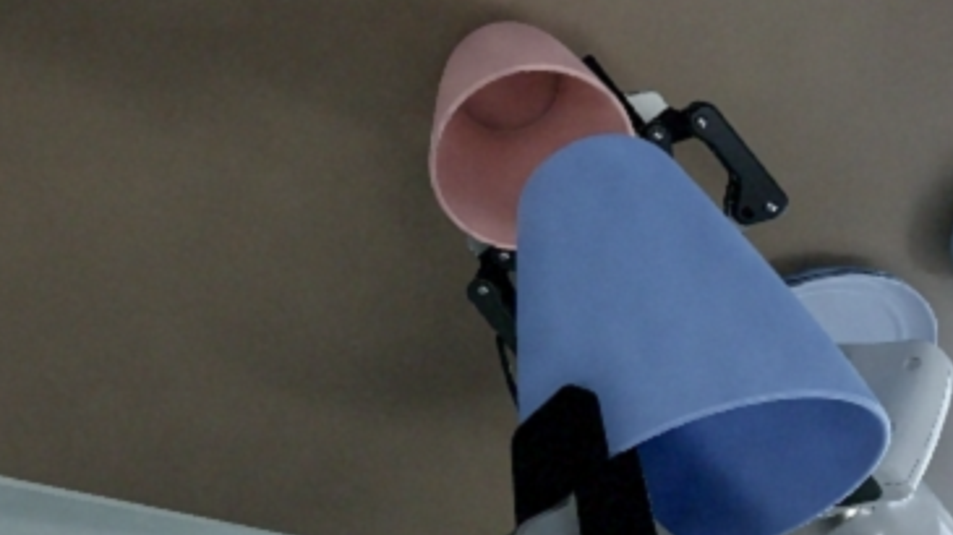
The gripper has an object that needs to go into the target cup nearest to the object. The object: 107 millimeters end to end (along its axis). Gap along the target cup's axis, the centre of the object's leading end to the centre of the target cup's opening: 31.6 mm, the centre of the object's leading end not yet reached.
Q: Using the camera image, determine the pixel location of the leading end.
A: (598, 198)

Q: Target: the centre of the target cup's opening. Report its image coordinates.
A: (536, 165)

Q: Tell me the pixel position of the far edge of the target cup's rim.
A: (568, 238)

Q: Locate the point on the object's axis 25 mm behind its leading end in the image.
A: (617, 248)

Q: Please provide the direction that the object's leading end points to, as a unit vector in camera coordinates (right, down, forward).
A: [-0.23, -0.65, 0.72]

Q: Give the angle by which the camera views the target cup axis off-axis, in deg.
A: 29

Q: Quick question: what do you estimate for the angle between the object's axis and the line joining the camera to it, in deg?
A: 42

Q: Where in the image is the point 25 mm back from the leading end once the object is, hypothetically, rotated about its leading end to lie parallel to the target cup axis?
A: (617, 239)

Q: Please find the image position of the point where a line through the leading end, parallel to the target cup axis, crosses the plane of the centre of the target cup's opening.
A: (578, 157)

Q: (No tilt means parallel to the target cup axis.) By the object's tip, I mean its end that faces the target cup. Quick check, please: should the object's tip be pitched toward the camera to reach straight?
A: No

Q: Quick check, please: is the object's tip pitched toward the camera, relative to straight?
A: Yes
